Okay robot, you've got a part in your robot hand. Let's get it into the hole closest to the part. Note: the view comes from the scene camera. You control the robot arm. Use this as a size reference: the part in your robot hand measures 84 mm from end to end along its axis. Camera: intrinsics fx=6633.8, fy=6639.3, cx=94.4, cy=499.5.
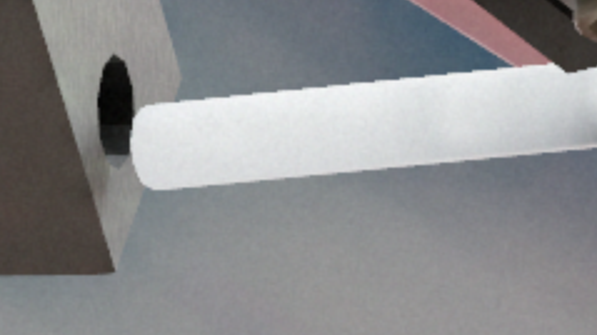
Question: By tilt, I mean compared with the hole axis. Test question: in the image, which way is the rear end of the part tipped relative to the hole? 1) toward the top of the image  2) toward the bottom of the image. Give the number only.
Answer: 1
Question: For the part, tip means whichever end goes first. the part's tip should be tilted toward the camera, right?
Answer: yes
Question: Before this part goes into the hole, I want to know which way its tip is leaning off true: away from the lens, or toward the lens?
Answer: Away from the lens
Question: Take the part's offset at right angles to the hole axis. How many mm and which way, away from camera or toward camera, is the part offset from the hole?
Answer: 4.8 mm toward the camera.
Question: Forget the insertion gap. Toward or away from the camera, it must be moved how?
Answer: Away from the camera
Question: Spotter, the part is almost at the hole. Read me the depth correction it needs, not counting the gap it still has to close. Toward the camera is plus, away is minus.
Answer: -4.8 mm
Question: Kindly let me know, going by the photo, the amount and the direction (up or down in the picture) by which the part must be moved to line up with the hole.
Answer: Up, 2.9 mm
